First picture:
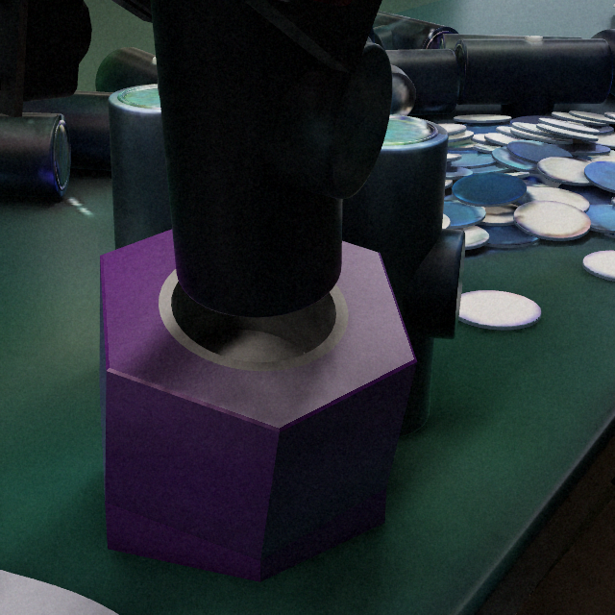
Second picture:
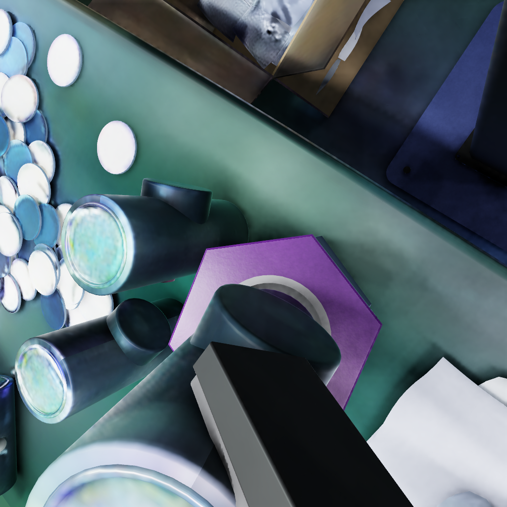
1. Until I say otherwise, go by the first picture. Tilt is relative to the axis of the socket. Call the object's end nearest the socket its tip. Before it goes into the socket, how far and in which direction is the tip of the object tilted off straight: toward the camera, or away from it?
2.0° toward the camera
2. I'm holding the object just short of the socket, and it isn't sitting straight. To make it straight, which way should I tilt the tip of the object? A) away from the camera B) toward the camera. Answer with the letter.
A
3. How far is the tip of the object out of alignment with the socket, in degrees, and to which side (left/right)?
7.3 degrees, right
